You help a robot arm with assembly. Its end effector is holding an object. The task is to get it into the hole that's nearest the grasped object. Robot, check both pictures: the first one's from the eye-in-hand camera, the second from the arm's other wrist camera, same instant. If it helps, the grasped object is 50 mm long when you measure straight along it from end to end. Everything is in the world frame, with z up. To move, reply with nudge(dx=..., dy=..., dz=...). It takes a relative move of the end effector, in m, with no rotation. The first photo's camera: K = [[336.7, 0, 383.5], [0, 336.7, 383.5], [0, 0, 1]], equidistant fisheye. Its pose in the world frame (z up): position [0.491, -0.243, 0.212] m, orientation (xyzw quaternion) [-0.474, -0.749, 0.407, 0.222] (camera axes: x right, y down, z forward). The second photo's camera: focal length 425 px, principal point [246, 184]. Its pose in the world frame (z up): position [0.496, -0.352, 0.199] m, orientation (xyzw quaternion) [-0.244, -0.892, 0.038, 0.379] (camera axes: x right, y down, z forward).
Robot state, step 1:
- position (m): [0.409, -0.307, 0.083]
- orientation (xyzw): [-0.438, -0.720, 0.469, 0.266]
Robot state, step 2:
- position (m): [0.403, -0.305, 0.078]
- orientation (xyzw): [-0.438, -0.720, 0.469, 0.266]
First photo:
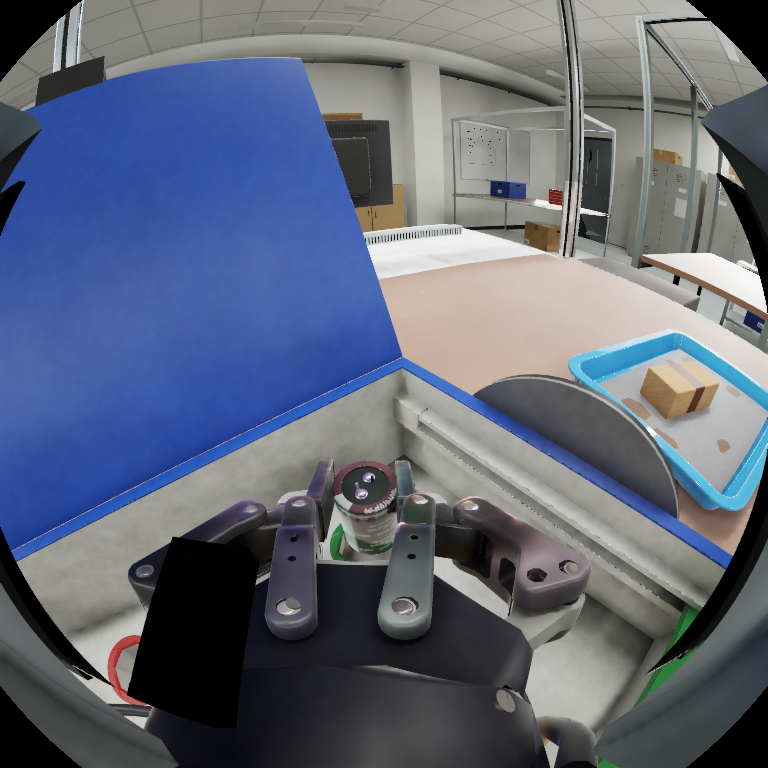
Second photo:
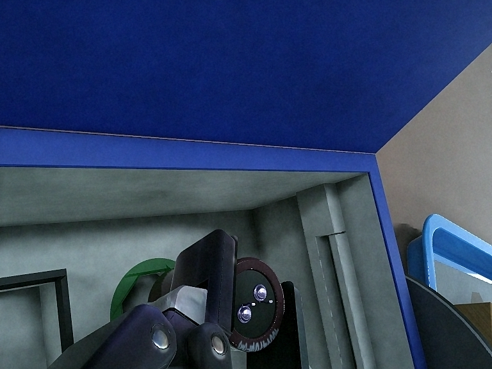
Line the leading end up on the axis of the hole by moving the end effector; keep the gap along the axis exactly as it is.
nudge(dx=0.005, dy=-0.001, dz=0.000)
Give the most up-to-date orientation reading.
[-0.438, -0.720, 0.469, 0.266]
